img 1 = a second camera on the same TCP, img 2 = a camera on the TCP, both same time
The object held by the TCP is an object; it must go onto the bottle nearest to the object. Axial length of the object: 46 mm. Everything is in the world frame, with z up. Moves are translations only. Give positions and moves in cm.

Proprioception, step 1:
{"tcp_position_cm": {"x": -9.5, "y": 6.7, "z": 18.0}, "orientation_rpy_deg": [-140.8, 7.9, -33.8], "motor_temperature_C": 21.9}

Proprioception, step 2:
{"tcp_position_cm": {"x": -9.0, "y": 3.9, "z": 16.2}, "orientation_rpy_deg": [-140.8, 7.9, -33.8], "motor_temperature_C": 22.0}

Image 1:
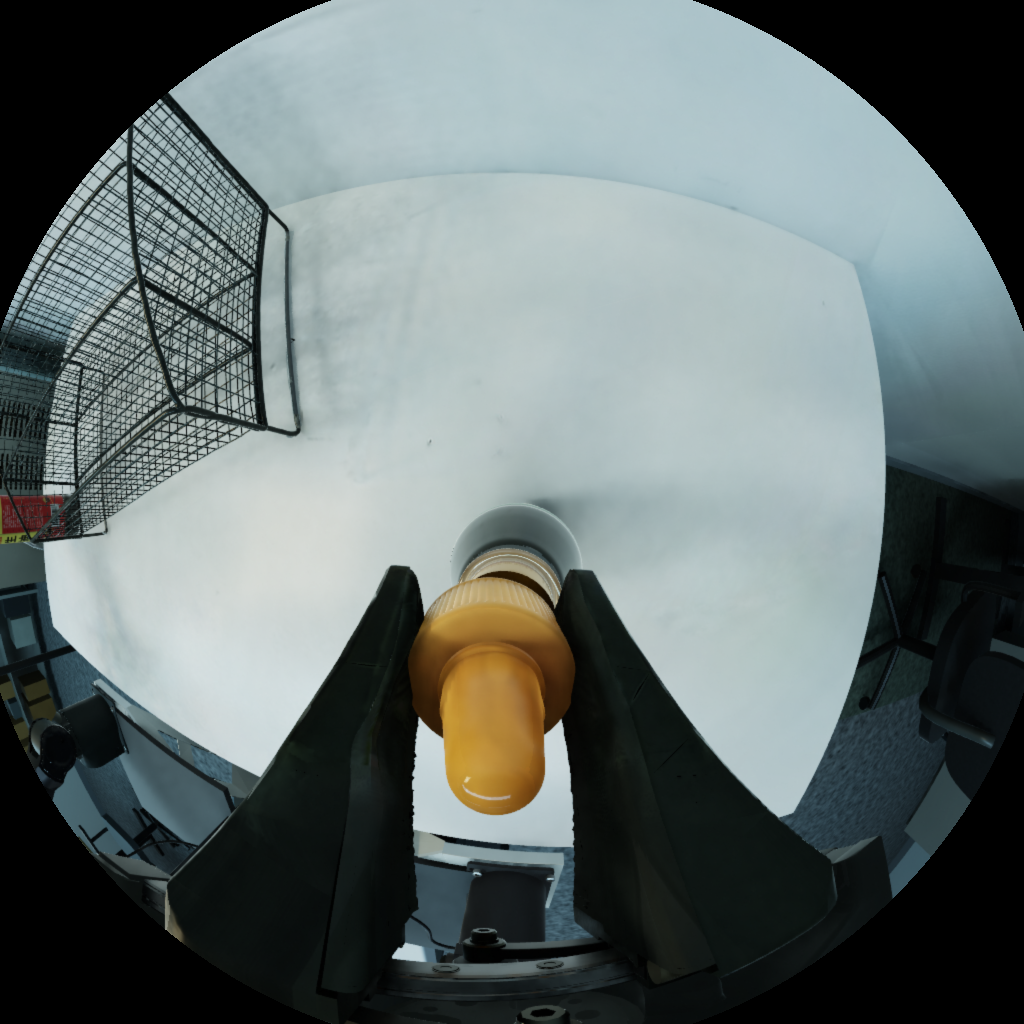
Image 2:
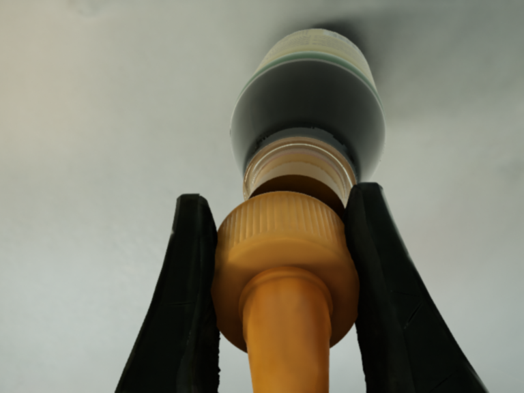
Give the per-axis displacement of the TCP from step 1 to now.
{"x": 0.5, "y": -2.8, "z": -1.8}

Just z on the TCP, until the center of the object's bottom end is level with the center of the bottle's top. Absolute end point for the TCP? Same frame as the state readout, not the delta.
{"x": -9.0, "y": 3.9, "z": 15.2}
